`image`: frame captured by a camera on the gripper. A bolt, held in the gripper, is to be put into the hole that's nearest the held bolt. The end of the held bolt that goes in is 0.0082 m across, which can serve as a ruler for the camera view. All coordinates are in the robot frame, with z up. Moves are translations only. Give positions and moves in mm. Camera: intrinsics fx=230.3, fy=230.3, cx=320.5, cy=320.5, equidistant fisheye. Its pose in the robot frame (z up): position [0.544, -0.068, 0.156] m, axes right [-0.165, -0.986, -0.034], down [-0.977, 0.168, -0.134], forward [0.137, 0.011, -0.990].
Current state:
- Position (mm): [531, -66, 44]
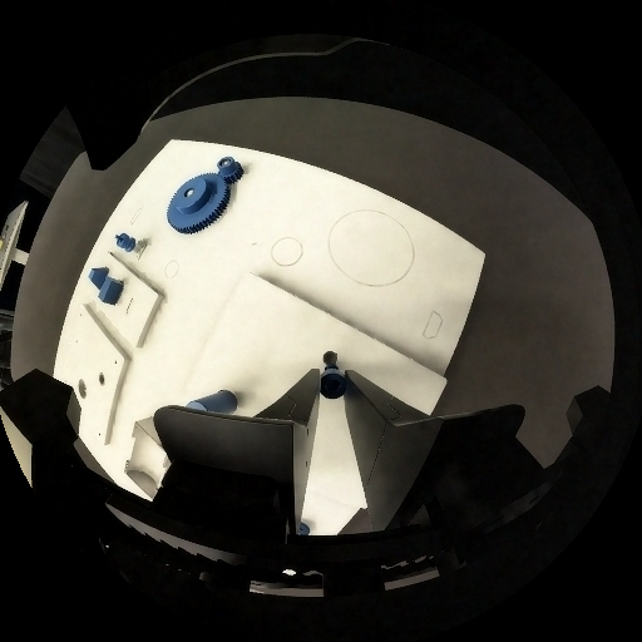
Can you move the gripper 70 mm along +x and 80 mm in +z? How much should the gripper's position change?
[70, 0, 80]
